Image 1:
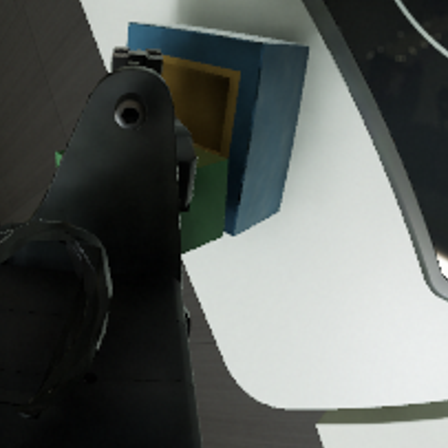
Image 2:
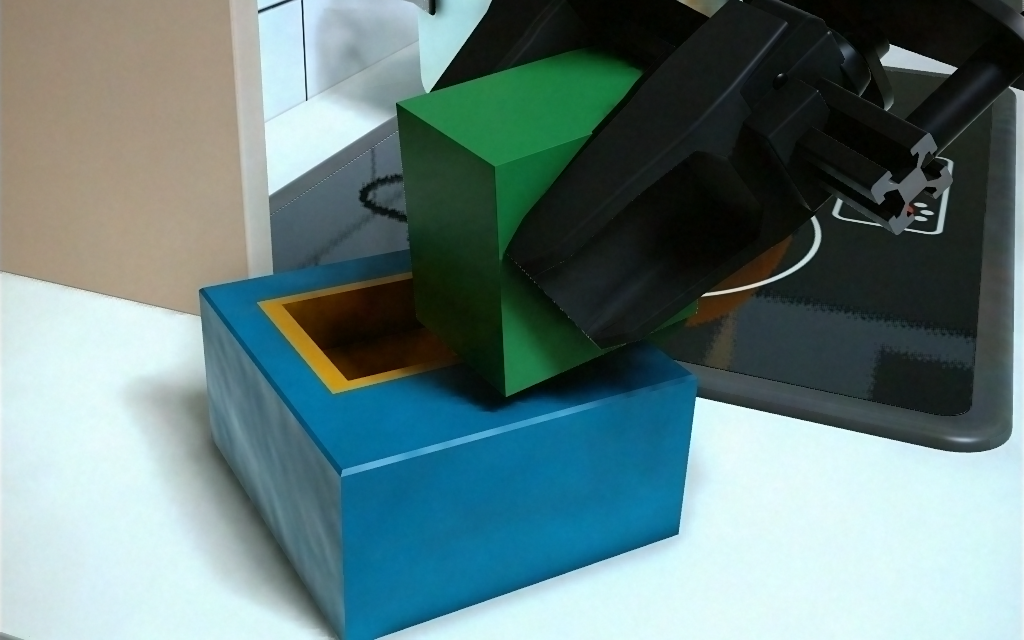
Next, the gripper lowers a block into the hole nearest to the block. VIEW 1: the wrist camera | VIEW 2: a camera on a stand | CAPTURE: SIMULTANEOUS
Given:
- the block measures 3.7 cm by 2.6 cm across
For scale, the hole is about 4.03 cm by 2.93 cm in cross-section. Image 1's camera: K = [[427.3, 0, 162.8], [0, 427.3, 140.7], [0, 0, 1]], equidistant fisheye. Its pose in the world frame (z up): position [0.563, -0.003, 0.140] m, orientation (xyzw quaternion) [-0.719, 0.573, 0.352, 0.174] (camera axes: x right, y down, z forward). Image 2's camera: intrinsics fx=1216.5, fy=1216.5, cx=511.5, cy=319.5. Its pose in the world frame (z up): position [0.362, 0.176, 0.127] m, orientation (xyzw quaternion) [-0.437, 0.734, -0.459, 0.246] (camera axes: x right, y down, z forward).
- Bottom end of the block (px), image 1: x=186, y=181
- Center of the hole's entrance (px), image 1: x=178, y=108
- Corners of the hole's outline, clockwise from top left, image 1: x=143, y=57, x=230, y=77, x=218, y=165, x=136, y=132
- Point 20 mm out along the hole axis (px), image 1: x=135, y=114
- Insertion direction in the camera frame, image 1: [0.71, -0.15, 0.69]
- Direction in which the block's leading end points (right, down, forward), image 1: [0.79, -0.17, 0.59]
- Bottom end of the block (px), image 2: x=556, y=316
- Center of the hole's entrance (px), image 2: x=423, y=316
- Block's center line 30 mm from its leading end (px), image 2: x=552, y=146
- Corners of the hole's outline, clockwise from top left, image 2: x=281, y=304, x=485, y=263, x=567, y=328, x=347, y=381
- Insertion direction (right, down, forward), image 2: [-0.04, 0.89, 0.46]
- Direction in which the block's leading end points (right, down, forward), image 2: [0.04, 0.83, 0.56]
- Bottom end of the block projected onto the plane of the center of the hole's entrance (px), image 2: x=553, y=354
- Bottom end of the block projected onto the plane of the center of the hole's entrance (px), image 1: x=199, y=176

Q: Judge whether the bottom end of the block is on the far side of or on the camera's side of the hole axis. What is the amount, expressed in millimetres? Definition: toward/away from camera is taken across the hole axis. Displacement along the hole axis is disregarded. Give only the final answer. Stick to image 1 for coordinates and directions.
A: Camera's side, 3 mm

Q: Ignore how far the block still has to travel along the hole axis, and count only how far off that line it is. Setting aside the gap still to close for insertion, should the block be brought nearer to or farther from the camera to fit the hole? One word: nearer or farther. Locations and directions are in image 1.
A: farther

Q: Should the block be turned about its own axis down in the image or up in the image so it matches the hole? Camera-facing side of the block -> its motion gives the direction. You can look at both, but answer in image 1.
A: Down

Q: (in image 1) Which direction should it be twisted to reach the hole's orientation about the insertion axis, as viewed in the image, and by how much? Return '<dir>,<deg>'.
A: clockwise,4

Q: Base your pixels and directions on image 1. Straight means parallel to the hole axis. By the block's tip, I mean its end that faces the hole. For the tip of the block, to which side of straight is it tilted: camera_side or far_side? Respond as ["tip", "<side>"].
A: ["tip", "camera_side"]

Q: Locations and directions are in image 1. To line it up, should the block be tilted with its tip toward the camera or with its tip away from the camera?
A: Tilt it 8° with its tip away from the camera.

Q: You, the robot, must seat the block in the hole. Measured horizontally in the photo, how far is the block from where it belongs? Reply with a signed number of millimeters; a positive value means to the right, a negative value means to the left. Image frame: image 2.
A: +22 mm

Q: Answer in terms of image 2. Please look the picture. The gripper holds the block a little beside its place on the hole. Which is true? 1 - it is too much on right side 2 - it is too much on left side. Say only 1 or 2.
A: 1
